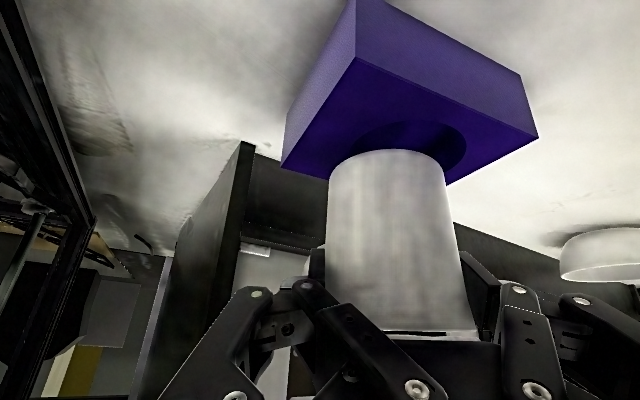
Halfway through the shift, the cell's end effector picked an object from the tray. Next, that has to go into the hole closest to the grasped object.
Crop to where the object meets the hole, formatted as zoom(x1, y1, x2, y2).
zoom(190, 50, 540, 400)
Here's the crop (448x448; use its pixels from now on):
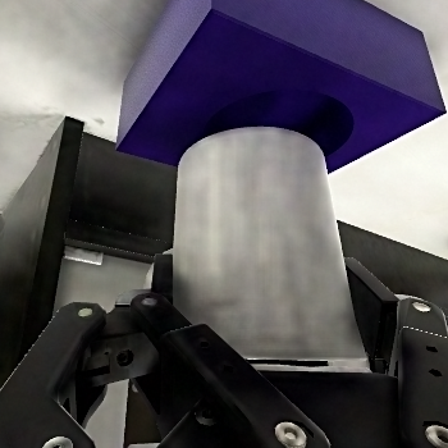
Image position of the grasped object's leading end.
(248, 159)
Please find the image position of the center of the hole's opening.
(274, 137)
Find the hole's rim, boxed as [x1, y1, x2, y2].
[202, 89, 353, 170]
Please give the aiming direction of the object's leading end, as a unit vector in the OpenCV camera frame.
[0.03, -0.92, 0.38]
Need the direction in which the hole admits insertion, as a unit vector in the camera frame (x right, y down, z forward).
[0.05, -0.91, 0.41]
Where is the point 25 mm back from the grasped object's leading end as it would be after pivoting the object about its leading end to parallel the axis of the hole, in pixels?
(250, 211)
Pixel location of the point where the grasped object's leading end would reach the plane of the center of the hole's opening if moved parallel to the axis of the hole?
(247, 139)
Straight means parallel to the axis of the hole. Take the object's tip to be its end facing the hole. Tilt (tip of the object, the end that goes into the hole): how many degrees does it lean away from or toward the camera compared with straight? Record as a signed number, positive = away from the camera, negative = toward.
-2°
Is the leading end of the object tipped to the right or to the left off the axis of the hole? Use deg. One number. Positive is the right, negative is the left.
-1
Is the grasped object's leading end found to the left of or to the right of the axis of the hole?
Left
